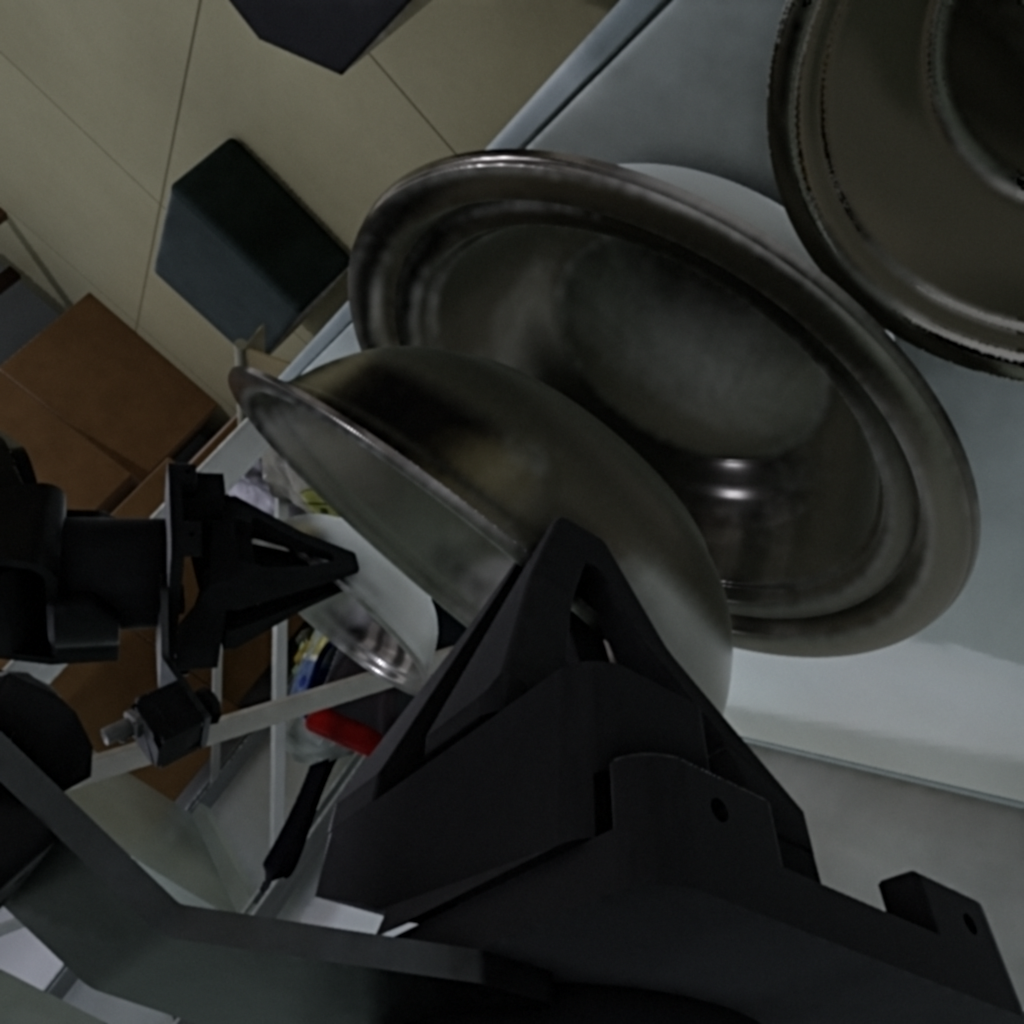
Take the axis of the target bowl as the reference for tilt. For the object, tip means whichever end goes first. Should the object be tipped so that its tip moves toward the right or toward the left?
Its tip should move toward the left.
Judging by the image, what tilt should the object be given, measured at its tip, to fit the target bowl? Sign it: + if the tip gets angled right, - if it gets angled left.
-4°
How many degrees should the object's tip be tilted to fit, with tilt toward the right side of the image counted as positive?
-4°
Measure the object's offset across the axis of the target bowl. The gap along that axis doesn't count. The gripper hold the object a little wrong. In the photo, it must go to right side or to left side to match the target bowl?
Right side
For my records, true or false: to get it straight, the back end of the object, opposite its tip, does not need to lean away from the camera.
True
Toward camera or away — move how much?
3.9 mm away from the camera.
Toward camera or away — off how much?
3.9 mm toward the camera.
